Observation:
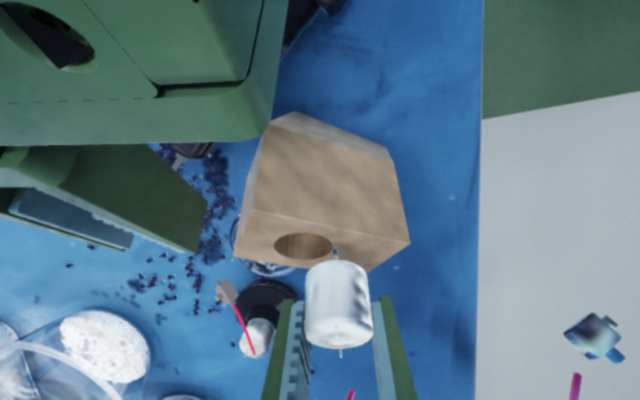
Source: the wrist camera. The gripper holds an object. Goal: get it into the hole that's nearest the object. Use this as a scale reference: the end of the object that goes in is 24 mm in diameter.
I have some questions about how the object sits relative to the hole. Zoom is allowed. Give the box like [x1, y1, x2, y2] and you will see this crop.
[190, 100, 490, 400]
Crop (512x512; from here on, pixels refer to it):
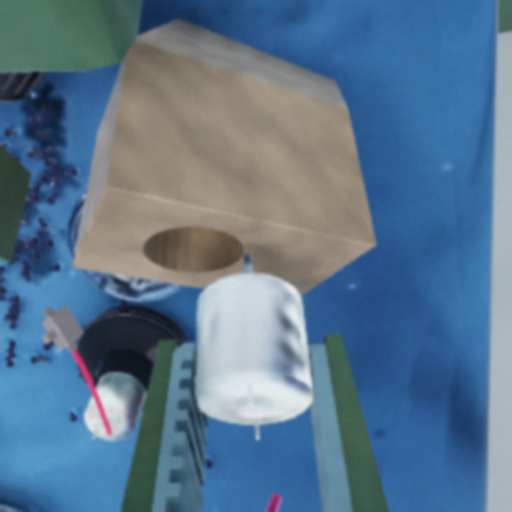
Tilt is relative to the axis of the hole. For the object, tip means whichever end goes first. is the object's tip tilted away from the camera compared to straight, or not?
yes
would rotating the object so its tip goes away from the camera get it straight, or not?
no
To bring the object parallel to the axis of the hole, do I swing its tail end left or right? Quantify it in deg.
Right, 0.6 degrees
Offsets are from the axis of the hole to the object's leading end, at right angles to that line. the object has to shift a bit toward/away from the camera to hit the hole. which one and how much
away, 5.3 mm
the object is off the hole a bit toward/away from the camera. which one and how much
toward, 5.3 mm
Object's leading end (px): [247, 255]
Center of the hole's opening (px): [193, 251]
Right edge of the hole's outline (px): [244, 251]
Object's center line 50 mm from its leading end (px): [256, 485]
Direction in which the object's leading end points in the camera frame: [0.01, -0.69, 0.73]
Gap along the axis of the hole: 0.0038 m
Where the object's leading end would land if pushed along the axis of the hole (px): [247, 242]
